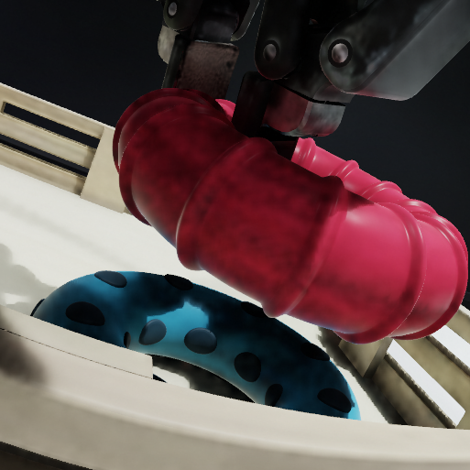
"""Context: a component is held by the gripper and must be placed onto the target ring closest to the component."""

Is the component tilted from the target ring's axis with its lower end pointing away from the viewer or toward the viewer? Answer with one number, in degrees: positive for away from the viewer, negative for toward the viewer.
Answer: 5
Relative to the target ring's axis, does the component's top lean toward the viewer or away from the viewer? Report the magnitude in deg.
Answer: Toward, 5°
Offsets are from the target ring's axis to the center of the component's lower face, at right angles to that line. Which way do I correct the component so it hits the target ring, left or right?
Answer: left
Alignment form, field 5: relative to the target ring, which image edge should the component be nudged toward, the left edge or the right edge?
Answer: Left edge
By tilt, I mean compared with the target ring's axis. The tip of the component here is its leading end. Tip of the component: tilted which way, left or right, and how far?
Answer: 4° to the left
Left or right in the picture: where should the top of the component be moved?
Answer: Left
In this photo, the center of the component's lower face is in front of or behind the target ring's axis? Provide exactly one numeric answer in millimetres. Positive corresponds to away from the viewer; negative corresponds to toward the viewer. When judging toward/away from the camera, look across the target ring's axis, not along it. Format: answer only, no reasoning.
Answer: 3.6
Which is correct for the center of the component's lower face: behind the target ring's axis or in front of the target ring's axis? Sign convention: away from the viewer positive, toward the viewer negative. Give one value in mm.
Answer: 3.6
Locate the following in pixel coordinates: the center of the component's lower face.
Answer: (270, 250)
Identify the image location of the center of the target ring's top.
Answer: (217, 335)
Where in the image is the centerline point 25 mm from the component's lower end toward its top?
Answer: (314, 165)
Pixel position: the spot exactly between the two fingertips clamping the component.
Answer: (202, 173)
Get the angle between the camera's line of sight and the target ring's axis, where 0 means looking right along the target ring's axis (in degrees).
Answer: 66°
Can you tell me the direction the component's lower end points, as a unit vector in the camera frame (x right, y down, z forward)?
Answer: [-0.43, 0.89, 0.17]
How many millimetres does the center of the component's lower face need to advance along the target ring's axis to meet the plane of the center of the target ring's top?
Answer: 26.9 mm
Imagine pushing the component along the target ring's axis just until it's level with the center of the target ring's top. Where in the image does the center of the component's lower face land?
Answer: (232, 336)
